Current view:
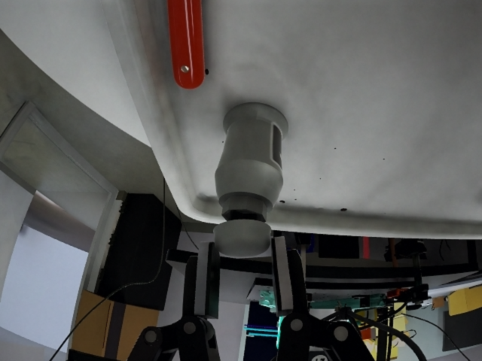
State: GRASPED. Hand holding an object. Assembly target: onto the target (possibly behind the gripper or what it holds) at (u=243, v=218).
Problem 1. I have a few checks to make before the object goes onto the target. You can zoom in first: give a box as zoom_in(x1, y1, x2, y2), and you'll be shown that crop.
zoom_in(190, 180, 300, 290)
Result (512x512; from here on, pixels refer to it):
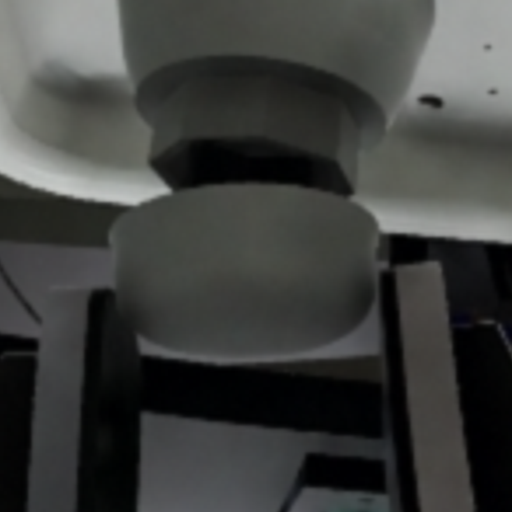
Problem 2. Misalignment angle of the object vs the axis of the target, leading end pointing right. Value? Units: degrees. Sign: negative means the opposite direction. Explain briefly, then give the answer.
Leading end at [244, 240]
10 mm back along its center line: [246, 325]
If it were straight, that would be at [232, 326]
The difference has a component of 13.2 px right
At about 9.4 px/mm, that's 13.2 / 9.4 = 1.4 mm
Its back end leans asin(1.4 / 10) = 8° that way, so its leading end points left
Final answer: -8
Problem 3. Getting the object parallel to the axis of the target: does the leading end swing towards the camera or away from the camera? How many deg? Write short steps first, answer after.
If it were straight, the object would be seen about 71° from end-on
It's seen about 68° from end-on
Its back end leans 71 - 68 = 3° towards the camera, so its leading end points away from the camera
Final answer: 3 degrees towards
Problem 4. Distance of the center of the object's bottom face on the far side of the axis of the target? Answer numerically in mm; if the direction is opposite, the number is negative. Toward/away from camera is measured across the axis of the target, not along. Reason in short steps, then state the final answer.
Leading end at [244, 240], target at [252, 179]
Gap along the axis ≈ 8.1 mm
Pushed straight on, it lands at [253, 174]
Its miss has a component of 5.2 px towards the camera
Scale that way ≈ 3.35 px/mm
Offset = 5.2 / 3.35 = 1.6 mm
Final answer: -1.6
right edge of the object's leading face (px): [378, 239]
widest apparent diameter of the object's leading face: 271 px
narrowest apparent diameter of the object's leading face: 103 px
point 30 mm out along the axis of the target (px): [217, 436]
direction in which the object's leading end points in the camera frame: [-0.02, -0.82, 0.57]
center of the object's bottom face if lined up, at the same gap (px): [243, 244]
